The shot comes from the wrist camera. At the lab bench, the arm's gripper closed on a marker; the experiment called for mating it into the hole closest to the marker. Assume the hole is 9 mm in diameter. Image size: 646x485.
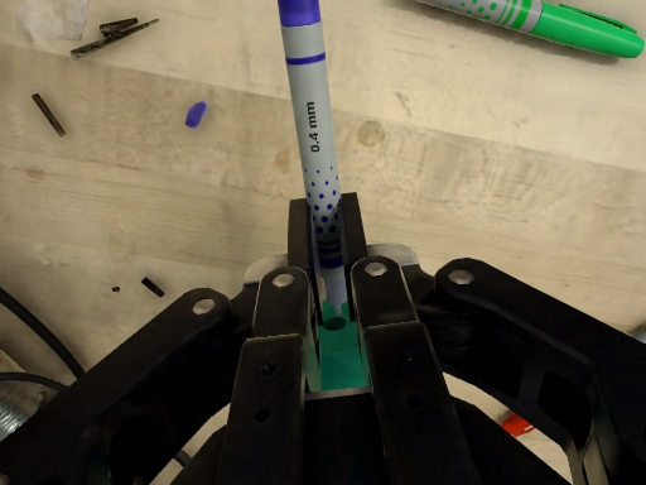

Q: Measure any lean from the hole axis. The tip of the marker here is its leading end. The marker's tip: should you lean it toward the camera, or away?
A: toward
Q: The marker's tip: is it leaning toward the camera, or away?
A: away
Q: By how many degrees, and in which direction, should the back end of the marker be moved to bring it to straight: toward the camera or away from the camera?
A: 8.4°, away from the camera
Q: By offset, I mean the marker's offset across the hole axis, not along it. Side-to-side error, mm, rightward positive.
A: 2 mm
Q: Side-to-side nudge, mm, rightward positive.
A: -2 mm
